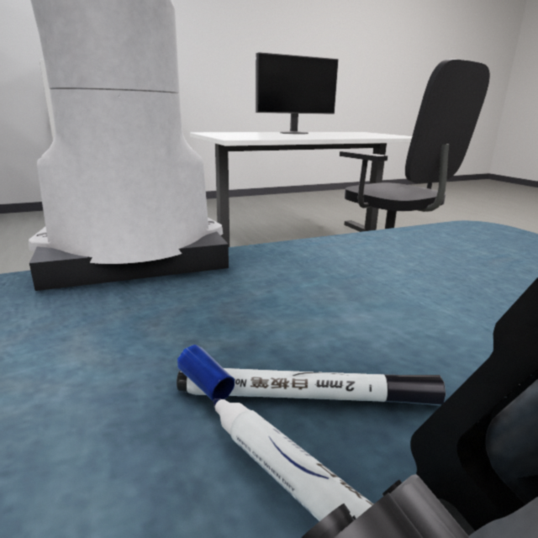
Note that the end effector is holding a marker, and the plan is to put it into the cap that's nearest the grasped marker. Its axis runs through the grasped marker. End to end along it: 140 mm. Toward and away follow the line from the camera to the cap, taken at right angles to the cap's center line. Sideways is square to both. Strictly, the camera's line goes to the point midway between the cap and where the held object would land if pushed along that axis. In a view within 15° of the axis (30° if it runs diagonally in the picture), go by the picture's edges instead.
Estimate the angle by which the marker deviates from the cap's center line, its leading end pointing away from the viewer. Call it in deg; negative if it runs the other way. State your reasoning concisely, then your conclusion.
If it were straight, the marker would be seen about 56° from end-on
It's seen about 41° from end-on
Its rear end leans 56 - 41 = 15° toward the viewer, so its leading end points away from the viewer
=> +15
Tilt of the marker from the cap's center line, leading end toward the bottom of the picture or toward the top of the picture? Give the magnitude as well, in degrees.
down, 3°
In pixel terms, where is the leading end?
[214, 400]
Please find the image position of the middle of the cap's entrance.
[223, 389]
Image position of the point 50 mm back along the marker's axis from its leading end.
[278, 455]
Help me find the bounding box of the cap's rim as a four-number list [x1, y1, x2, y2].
[212, 377, 233, 400]
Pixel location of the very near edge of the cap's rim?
[218, 383]
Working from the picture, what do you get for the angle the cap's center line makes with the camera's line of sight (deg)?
56°
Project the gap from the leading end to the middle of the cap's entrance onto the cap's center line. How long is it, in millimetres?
2.4 mm
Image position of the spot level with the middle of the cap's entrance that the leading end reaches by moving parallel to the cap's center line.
[211, 397]
